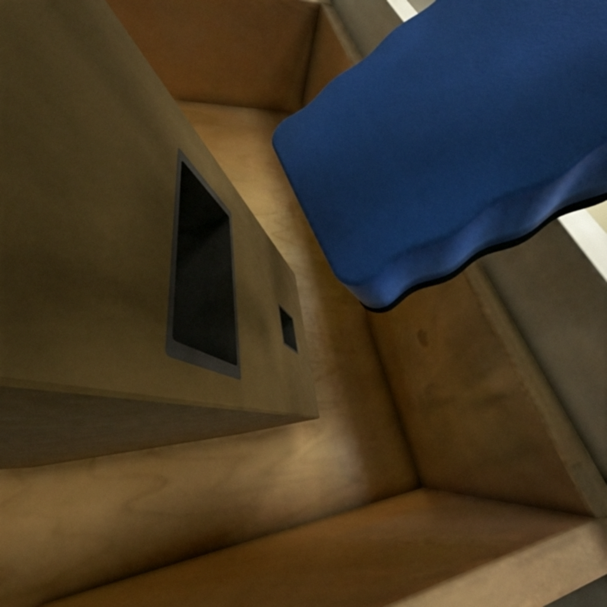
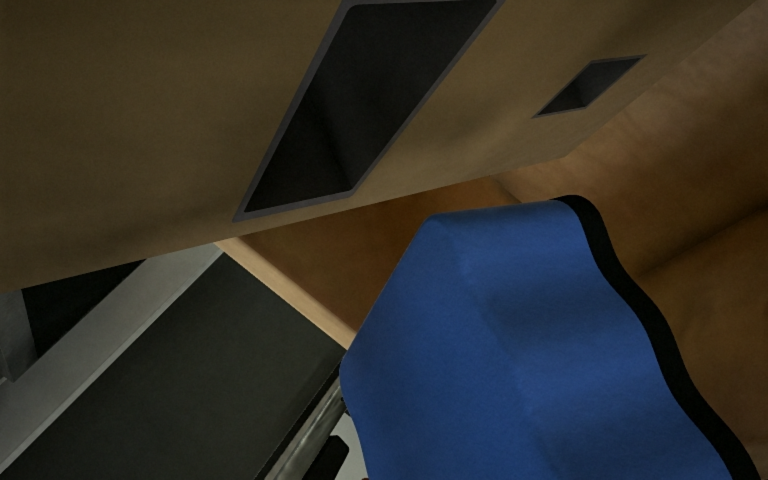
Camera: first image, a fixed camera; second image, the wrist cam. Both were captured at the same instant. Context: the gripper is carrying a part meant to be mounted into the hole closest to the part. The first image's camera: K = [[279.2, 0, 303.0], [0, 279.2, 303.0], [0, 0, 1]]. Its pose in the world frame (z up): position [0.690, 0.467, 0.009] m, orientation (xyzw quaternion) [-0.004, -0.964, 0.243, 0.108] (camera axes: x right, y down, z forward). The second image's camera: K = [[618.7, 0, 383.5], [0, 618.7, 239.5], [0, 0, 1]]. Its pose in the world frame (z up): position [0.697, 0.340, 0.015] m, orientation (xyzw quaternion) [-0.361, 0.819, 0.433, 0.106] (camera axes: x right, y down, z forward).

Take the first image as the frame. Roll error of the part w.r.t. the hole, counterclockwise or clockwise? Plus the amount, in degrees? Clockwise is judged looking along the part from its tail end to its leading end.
4° counterclockwise
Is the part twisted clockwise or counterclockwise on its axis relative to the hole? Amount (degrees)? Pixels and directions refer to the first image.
4° counterclockwise
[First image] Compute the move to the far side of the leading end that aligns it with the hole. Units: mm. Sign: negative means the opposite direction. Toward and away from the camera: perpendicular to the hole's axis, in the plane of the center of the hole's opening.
-0.3
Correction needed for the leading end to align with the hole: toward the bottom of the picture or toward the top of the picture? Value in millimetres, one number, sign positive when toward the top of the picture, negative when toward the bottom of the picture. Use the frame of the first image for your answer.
0.5
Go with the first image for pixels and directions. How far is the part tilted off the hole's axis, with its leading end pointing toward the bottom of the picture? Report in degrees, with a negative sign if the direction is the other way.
14
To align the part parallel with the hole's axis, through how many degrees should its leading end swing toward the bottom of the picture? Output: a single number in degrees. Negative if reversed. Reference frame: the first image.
-14
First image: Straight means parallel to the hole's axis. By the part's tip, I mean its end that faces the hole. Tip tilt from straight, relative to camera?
2° away from the camera.
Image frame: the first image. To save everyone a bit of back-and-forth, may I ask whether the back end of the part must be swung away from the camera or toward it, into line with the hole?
Away
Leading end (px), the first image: (315, 225)
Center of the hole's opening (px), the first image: (209, 260)
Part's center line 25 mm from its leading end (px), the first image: (405, 166)
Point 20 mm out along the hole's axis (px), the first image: (274, 237)
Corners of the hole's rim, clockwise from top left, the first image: (181, 158), (229, 216), (237, 366), (171, 341)
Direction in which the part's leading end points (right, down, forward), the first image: [-0.83, 0.47, 0.29]
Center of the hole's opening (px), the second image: (351, 122)
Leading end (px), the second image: (435, 287)
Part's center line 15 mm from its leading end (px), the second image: (473, 376)
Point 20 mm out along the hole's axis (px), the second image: (402, 225)
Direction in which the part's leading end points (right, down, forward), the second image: [-0.33, -0.82, 0.47]
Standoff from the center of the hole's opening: 31.3 mm
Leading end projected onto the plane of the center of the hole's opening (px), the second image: (354, 122)
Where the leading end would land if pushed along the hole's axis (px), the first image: (210, 262)
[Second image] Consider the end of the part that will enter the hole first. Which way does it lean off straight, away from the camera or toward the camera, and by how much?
Away from the camera, 14°
